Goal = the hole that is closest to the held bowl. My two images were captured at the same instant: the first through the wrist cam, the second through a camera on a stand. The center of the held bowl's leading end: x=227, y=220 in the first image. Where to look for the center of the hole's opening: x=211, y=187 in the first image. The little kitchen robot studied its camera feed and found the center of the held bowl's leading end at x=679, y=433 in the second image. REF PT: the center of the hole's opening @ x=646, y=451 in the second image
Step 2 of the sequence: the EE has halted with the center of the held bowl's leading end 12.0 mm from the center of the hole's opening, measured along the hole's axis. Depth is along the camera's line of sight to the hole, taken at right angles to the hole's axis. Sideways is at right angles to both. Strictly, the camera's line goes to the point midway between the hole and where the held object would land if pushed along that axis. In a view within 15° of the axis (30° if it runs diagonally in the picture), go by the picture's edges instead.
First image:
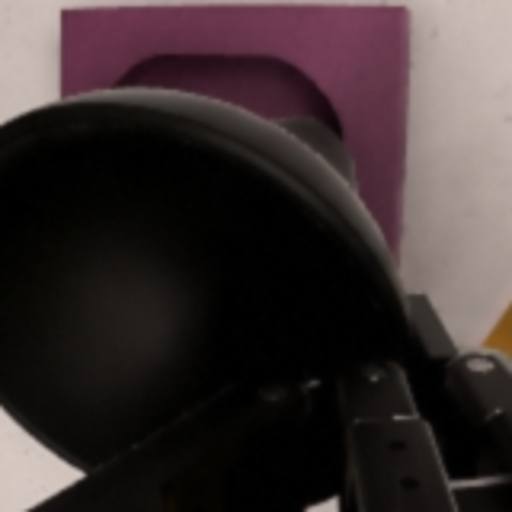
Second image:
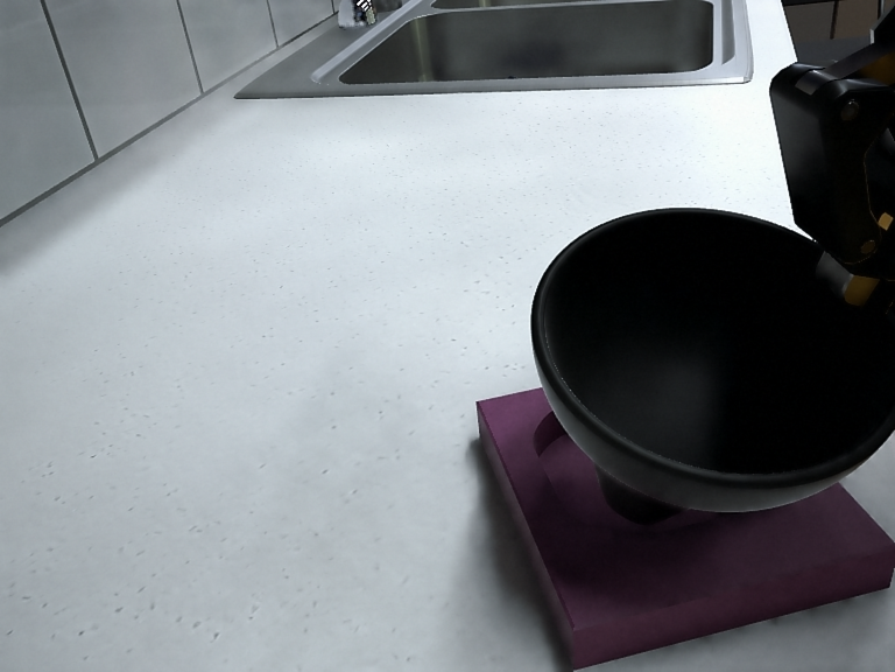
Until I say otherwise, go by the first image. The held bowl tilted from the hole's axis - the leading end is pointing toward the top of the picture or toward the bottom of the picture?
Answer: Up

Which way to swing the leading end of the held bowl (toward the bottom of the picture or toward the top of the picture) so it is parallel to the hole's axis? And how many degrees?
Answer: Down, 16°

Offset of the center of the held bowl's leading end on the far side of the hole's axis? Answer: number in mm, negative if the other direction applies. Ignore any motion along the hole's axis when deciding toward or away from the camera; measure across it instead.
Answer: -5

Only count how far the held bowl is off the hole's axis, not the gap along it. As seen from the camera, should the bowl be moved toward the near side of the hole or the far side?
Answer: far

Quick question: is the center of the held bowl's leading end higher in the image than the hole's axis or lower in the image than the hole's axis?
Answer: Lower

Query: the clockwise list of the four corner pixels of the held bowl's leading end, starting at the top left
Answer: x=105, y=93, x=357, y=120, x=340, y=335, x=126, y=296

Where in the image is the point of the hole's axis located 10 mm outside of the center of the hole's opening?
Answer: x=199, y=192

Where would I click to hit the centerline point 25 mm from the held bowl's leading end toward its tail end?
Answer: x=198, y=266

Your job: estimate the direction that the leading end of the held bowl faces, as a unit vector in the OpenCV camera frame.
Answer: [0.25, -0.43, 0.87]

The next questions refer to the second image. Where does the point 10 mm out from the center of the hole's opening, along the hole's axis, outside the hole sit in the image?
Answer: x=647, y=432

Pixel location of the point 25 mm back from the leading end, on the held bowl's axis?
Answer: x=692, y=394

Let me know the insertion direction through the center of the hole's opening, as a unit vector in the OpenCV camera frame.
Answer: [0.11, 0.84, 0.53]

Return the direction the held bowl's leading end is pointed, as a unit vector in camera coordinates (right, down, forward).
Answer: [0.01, 0.66, 0.75]

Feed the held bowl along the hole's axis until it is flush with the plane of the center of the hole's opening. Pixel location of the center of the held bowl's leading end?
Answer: x=677, y=457

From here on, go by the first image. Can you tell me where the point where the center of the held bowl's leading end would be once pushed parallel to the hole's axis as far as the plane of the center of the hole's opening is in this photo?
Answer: x=240, y=212
